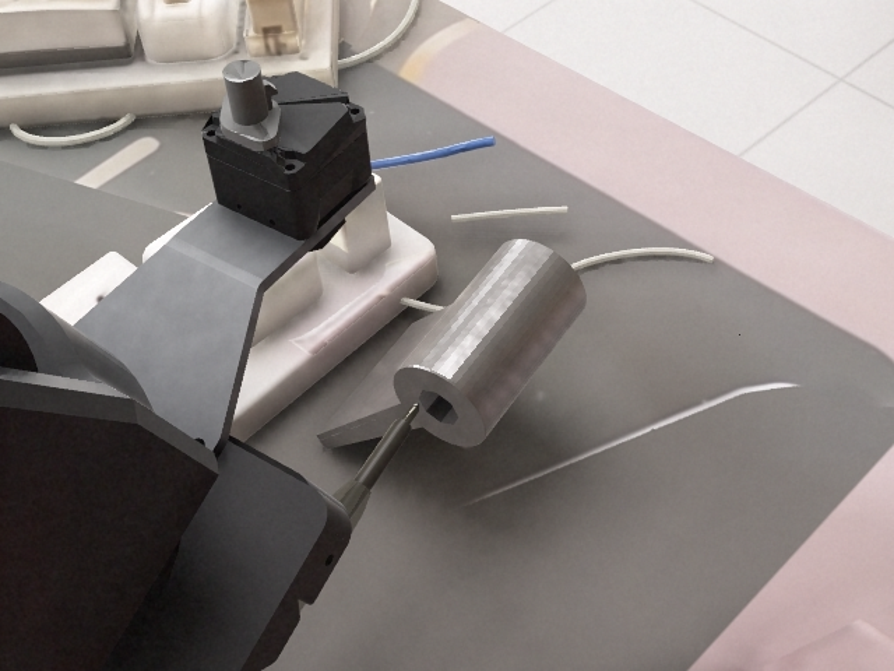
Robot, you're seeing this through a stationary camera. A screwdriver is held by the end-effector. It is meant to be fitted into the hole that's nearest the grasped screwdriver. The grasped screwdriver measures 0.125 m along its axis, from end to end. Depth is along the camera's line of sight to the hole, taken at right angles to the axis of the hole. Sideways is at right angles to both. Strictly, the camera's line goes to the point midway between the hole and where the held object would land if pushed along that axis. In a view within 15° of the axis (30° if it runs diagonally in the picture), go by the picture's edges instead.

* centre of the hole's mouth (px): (438, 407)
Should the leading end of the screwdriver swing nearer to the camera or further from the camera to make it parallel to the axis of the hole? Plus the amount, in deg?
further, 10 degrees
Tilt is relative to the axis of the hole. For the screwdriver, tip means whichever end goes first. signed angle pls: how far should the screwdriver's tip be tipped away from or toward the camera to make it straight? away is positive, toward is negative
+10°
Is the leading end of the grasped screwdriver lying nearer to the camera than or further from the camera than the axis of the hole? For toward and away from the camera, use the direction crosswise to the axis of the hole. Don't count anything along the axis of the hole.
nearer
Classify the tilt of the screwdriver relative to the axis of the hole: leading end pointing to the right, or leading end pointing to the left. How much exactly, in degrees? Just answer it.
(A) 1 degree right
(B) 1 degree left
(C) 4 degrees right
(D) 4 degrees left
D
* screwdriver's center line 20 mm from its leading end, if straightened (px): (379, 450)
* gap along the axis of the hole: 3.7 mm
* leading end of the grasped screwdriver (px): (420, 400)
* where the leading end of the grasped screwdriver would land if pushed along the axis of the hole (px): (427, 391)
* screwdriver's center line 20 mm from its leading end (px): (380, 457)
